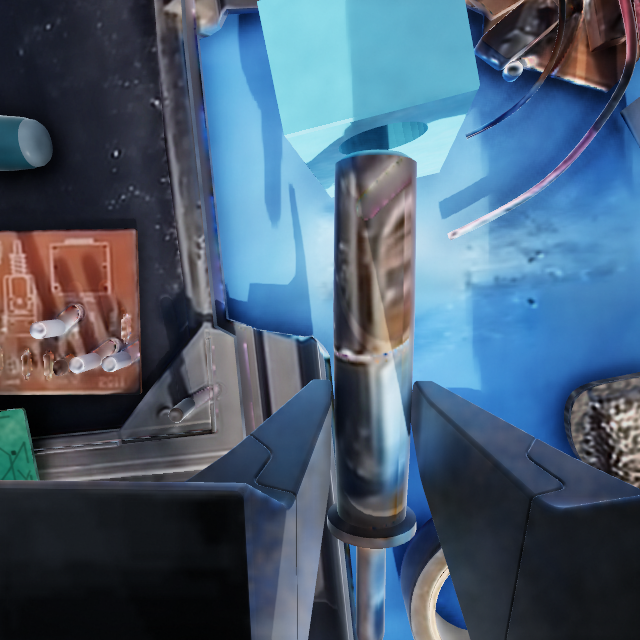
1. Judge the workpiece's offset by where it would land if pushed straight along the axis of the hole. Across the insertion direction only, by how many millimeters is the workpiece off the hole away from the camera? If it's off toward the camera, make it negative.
-6 mm
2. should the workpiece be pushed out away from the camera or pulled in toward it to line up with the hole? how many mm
pushed out away from the camera, 6 mm
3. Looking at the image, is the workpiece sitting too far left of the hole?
Yes
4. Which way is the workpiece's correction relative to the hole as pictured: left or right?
Right
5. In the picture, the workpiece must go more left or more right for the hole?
More right
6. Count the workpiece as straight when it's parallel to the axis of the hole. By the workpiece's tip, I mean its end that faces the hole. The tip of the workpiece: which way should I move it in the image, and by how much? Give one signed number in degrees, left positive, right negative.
11.7°
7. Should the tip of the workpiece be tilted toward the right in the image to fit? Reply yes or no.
no
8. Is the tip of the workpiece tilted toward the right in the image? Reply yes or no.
yes
